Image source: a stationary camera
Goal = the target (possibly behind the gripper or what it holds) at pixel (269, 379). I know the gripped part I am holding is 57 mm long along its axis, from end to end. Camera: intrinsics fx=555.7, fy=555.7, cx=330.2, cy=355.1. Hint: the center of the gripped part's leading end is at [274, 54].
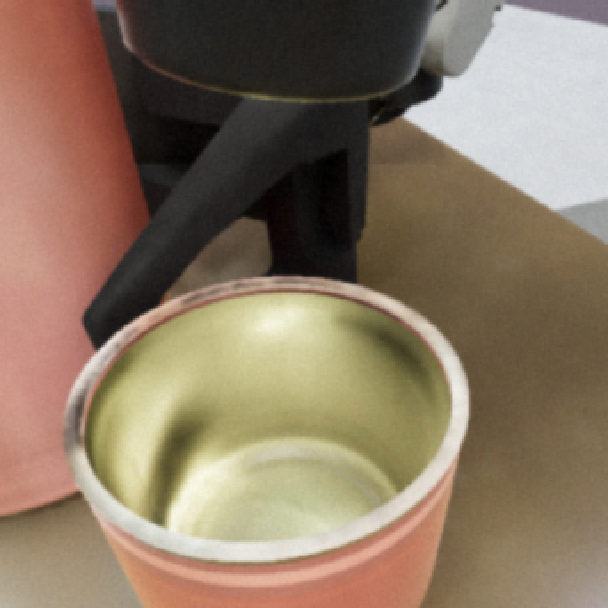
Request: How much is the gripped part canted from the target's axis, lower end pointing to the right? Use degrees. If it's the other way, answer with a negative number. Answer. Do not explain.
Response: -7
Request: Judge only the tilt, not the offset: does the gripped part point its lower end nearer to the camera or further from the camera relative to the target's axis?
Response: Further
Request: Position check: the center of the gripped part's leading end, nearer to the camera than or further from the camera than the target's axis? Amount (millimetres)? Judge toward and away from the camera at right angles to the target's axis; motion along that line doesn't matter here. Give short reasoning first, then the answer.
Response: Lower end at [274, 54], target at [269, 379]
Gap along the axis ≈ 46.8 mm
Pushed straight in, it lands at [297, 367]
Its miss has a component of 8.5 px further from the camera
Scale that way ≈ 4.0 px/mm
Offset = 8.5 / 4.0 = 2.1 mm
Answer: Further, 2.1 mm
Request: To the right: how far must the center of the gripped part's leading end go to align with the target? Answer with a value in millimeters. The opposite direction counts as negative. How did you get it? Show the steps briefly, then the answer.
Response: Lower end at [274, 54], target at [269, 379]
Gap along the axis ≈ 46.8 mm
Pushed straight in, it lands at [297, 367]
Its miss has a component of 29.0 px to the right
Scale that way ≈ 6.09 px/mm
Offset = 29.0 / 6.09 = 4.8 mm
Answer: -4.8
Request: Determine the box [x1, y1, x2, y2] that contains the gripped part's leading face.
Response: [124, 18, 415, 105]
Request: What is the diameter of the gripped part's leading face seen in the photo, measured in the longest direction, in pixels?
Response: 293 px
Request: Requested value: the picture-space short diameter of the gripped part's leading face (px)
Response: 81 px
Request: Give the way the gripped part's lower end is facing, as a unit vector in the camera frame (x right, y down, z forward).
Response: [-0.12, 0.74, 0.67]
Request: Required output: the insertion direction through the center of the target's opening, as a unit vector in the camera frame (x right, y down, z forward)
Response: [0.02, 0.77, 0.64]
